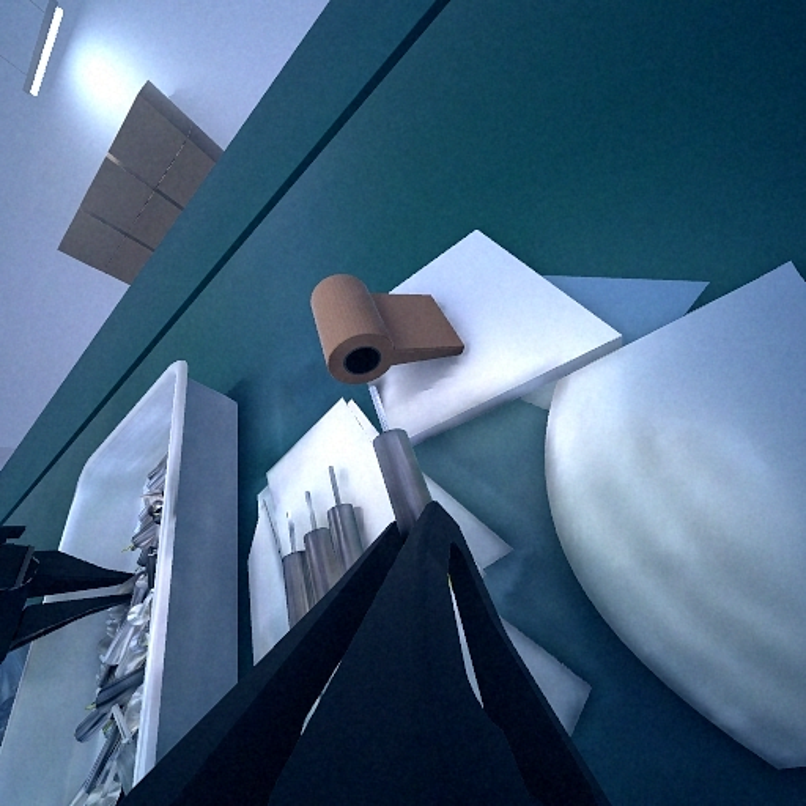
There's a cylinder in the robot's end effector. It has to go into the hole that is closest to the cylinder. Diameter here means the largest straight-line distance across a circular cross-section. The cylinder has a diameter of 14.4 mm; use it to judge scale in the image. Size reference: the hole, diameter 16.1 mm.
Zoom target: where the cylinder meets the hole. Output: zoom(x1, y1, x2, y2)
zoom(280, 320, 470, 510)
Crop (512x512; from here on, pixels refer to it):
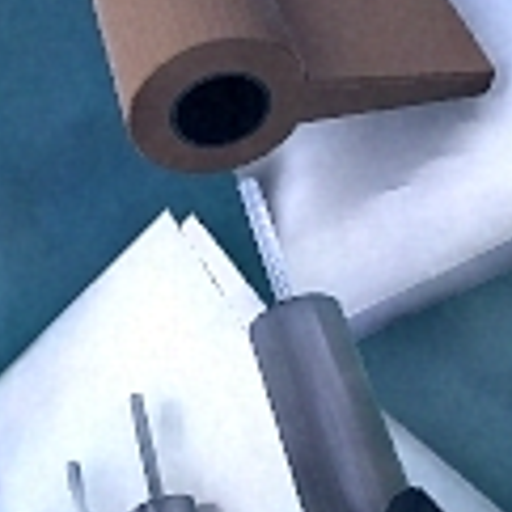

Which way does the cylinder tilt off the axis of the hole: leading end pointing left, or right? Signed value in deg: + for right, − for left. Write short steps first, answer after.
Leading end at [247, 182]
50 mm back along its center line: [345, 466]
If it were straight, that would be at [348, 461]
The difference has a component of 4.9 px left
At about 7.49 px/mm, that's 4.9 / 7.49 = 0.7 mm
Its tail end leans asin(0.7 / 50) = 1° that way, so its leading end points right
Answer: 1

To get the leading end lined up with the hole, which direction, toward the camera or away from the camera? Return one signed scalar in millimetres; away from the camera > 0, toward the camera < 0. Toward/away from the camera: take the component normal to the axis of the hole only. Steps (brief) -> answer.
Leading end at [247, 182], hole at [221, 111]
Gap along the axis ≈ 15.2 mm
Pushed straight in, it lands at [224, 119]
Its miss has a component of 8.5 px away from the camera
Scale that way ≈ 3.94 px/mm
Offset = 8.5 / 3.94 = 2.2 mm
Answer: -2.2

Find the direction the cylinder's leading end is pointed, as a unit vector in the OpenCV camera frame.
[-0.32, -0.79, 0.52]

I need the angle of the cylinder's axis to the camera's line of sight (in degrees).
54
